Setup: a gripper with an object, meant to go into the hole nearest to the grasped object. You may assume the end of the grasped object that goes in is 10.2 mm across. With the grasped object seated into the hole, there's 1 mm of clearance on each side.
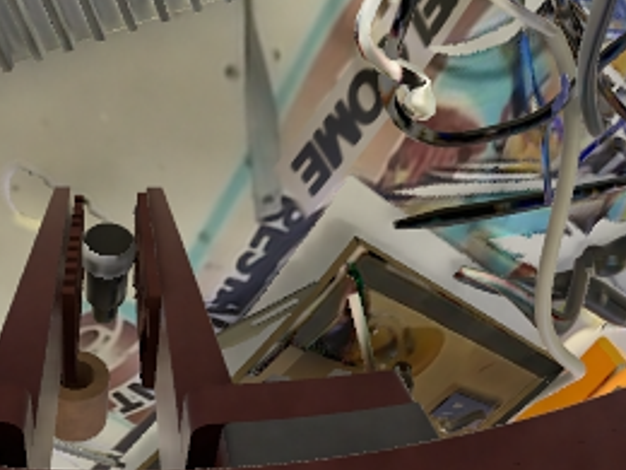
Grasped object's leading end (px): (104, 313)
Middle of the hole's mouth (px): (75, 374)
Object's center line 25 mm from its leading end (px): (108, 247)
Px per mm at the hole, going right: 3.3
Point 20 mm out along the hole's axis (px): (75, 329)
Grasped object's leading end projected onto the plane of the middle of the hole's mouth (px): (100, 395)
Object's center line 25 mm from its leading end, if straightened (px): (108, 235)
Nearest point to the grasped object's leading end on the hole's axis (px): (75, 292)

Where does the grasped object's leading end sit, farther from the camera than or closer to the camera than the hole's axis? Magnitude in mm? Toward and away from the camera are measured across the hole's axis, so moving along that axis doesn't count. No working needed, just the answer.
Closer, 8.0 mm

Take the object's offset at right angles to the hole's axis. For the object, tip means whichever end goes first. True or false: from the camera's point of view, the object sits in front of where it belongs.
True

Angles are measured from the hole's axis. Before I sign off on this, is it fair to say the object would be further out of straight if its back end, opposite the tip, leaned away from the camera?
No
